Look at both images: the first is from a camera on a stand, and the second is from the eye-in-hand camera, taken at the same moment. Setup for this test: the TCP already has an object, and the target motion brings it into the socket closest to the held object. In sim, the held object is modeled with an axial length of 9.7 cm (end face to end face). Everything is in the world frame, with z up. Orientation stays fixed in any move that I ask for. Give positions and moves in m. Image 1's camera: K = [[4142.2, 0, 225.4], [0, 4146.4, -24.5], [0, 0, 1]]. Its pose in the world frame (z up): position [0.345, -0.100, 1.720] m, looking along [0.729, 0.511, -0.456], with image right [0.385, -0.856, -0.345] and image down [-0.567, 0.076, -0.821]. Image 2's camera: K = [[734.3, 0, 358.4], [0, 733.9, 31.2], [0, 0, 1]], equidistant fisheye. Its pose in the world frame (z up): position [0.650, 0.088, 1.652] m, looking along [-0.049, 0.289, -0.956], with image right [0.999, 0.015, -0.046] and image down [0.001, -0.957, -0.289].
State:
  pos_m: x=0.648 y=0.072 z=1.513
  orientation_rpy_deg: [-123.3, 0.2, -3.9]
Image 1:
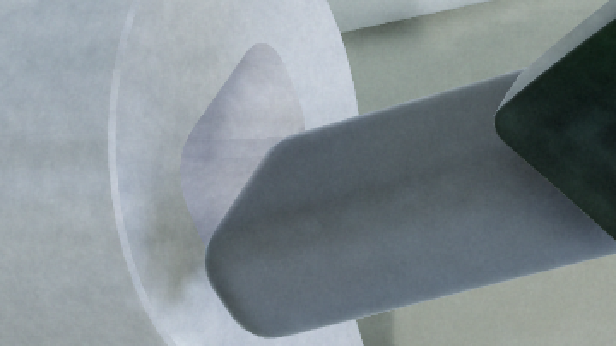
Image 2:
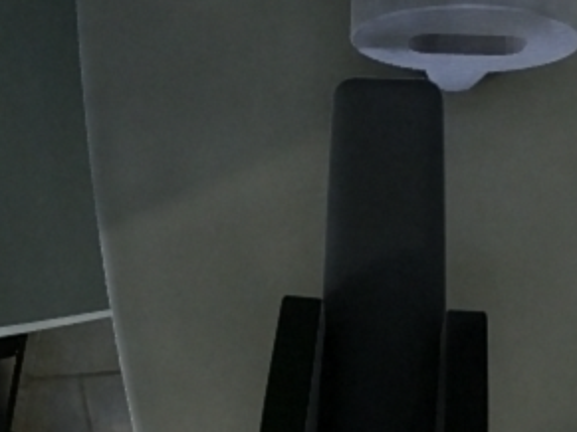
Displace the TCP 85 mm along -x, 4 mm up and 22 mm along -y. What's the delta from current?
x=-0.085 y=-0.022 z=0.004
